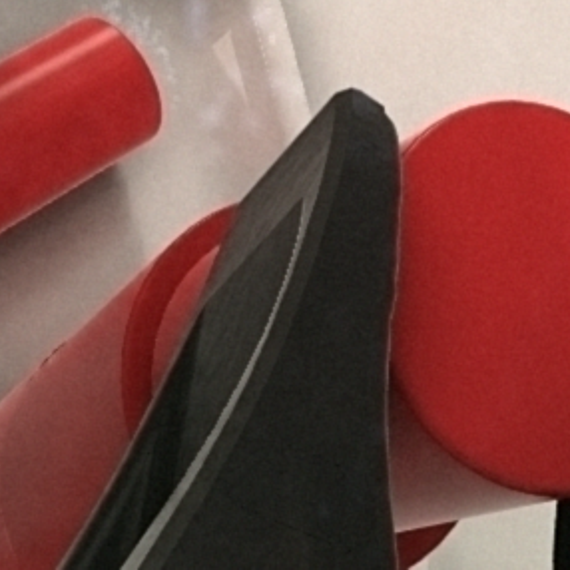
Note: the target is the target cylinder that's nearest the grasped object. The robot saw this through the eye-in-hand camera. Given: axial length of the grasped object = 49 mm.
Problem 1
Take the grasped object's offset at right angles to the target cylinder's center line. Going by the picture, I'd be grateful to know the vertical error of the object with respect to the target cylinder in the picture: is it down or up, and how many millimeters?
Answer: Down, 1.0 mm

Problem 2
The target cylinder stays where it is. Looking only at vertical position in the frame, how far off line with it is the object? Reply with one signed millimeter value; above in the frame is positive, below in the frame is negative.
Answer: -1.0 mm

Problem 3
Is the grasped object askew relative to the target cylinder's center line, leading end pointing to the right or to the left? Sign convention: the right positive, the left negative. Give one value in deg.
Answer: -2

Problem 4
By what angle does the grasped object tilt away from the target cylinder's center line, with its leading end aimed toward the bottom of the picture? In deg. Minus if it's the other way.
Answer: -5

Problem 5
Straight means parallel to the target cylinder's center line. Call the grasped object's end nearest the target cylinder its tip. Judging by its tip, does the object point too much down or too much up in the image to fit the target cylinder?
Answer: up

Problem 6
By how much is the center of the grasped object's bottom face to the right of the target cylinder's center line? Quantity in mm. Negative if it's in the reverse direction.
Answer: -3.0
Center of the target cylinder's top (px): [316, 382]
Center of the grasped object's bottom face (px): [301, 382]
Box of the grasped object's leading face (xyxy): [150, 225, 438, 547]
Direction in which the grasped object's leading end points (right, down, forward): [-0.50, 0.34, 0.79]
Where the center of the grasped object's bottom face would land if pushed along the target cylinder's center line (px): [291, 388]
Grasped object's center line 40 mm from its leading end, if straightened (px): [476, 266]
